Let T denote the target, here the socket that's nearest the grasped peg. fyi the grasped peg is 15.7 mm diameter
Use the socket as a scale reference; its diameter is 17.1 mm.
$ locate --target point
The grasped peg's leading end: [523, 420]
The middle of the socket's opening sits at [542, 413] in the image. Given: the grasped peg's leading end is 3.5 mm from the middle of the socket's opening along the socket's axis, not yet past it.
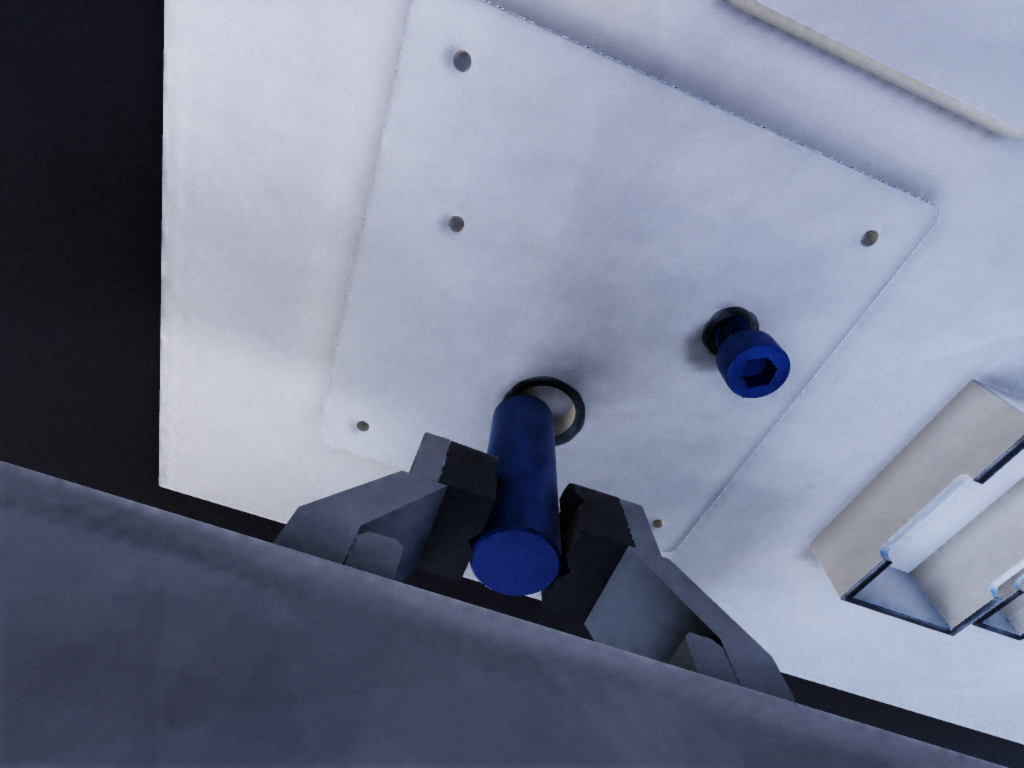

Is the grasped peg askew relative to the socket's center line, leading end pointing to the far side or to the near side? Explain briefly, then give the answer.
If it were straight, the grasped peg would be seen about 34° from end-on
It's seen about 30° from end-on
Its tail end leans 34 - 30 = 4° to the near side, so its leading end points to the far side
Answer: Far side
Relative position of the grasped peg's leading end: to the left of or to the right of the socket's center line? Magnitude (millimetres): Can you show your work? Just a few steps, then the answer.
Leading end at [523, 420], socket at [542, 413]
Gap along the axis ≈ 3.5 mm
Pushed straight in, it lands at [523, 413]
Its miss has a component of 19.2 px left
Scale that way ≈ 3.81 px/mm
Offset = 19.2 / 3.81 = 5.0 mm
Answer: 5.0 mm left
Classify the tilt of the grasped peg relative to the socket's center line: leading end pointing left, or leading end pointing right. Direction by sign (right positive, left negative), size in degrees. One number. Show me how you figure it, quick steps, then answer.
Leading end at [523, 420]
30 mm back along its center line: [519, 493]
If it were straight, that would be at [516, 503]
The difference has a component of 2.1 px right
At about 4.89 px/mm, that's 2.1 / 4.89 = 0.4 mm
Its tail end leans asin(0.4 / 30) = 1° that way, so its leading end points left
Answer: -1
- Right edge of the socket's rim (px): [575, 415]
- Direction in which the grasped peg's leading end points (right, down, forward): [0.04, -0.43, 0.90]
